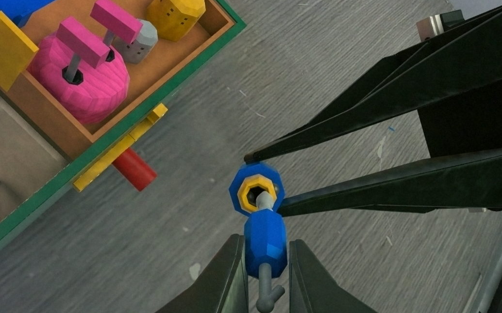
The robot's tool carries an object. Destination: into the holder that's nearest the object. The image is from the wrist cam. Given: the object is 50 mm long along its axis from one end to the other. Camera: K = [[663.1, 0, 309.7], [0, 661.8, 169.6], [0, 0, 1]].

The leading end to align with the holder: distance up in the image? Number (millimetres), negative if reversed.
-3.6
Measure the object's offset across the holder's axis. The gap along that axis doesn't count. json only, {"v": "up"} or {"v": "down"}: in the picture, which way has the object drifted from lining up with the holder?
{"v": "up"}
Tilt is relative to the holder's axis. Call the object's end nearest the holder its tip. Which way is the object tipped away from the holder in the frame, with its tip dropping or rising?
rising
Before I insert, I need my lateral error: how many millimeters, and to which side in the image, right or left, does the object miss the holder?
2.5 mm, right
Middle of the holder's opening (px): (257, 196)
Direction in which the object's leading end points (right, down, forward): [-0.06, -0.42, 0.91]
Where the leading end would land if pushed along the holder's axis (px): (265, 184)
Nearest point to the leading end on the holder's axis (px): (255, 207)
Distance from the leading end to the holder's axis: 4.3 mm
